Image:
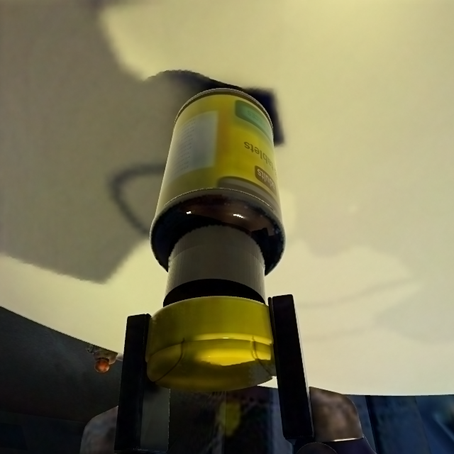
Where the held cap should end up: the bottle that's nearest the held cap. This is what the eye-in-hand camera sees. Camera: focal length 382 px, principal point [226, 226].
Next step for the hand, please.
Tilt the held cap's back end 5° to the left and 8° nearer to the camera, pivoting on its leading end. Shift the held cap 2.1 mm nearer to the camera. Then guide it straight on.

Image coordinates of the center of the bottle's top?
[214, 310]

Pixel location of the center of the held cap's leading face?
[213, 324]

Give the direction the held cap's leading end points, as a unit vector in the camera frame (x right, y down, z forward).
[-0.06, -0.81, 0.59]

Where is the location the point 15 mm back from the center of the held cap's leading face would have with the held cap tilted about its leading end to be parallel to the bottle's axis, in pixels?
[210, 370]

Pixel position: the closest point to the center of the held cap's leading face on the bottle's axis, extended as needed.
[213, 320]

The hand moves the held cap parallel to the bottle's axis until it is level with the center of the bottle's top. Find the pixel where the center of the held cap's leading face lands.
[214, 313]
